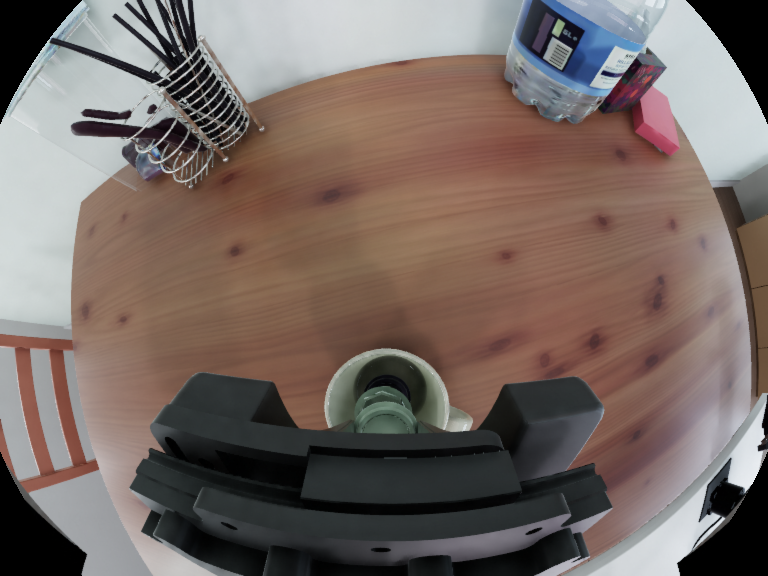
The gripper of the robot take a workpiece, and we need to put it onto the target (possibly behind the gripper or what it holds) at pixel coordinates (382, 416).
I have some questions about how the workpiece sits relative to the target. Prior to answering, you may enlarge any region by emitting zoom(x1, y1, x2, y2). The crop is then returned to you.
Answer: zoom(330, 380, 440, 490)
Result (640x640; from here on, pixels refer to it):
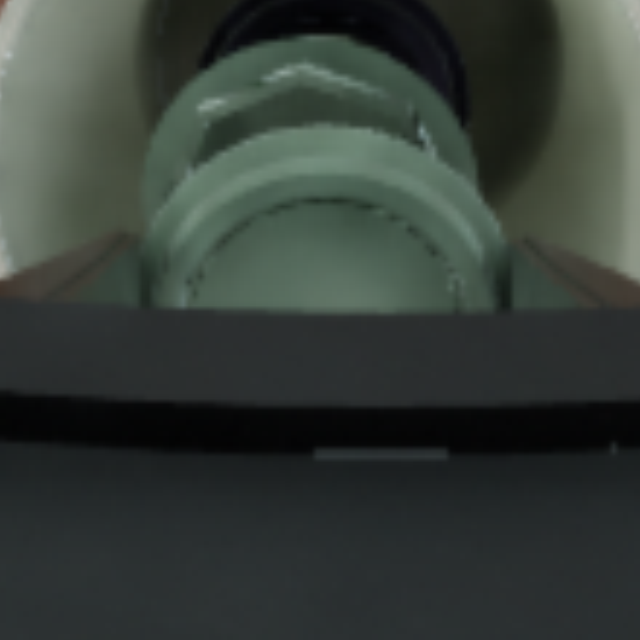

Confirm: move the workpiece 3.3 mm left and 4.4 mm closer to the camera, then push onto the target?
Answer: No. Tilt the workpiece's back end 3° left, pivoting on its leading end. Then make that move, and push it straight on.
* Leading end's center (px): (324, 302)
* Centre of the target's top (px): (307, 211)
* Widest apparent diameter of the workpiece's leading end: 381 px
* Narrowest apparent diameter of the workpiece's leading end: 341 px
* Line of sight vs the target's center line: 17°
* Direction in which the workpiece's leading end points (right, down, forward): [0.00, 0.14, 0.99]
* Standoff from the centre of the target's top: 14.8 mm
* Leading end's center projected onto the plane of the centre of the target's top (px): (331, 255)
